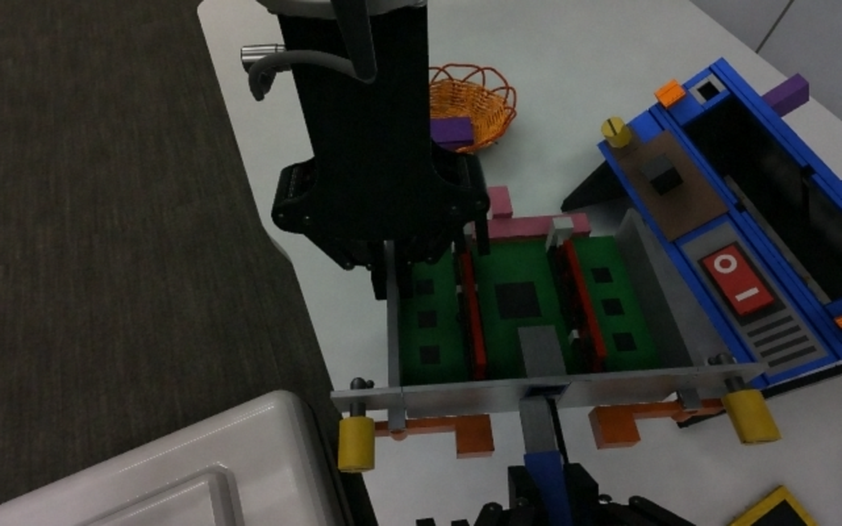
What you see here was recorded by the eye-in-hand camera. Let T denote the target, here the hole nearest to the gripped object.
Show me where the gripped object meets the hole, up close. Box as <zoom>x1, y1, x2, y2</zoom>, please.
<zoom>460, 346, 640, 526</zoom>
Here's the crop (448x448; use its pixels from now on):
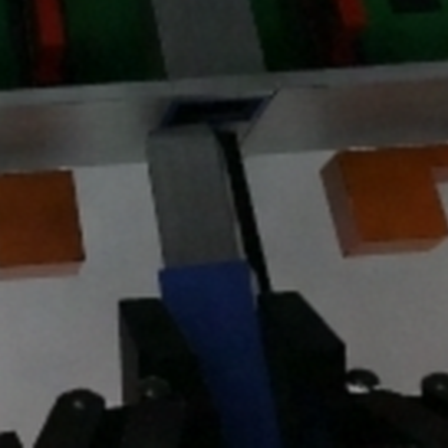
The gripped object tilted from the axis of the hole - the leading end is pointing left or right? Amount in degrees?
right, 1 deg
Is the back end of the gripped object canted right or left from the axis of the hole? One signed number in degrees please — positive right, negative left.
-1
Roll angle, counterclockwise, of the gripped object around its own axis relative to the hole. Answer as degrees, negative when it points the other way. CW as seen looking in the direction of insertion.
20
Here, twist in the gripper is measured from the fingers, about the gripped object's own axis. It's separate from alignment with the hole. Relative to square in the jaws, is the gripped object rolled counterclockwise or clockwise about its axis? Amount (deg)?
counterclockwise, 20 deg
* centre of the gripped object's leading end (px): (181, 131)
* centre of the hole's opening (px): (215, 112)
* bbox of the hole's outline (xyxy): [172, 99, 259, 124]
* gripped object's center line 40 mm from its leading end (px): (228, 388)
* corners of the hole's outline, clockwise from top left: (182, 104), (259, 99), (246, 119), (172, 124)
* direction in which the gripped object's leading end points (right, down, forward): [-0.04, -0.82, 0.58]
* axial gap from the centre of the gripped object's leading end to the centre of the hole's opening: 2.6 mm
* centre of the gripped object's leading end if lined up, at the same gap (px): (218, 127)
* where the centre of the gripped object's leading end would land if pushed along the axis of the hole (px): (178, 116)
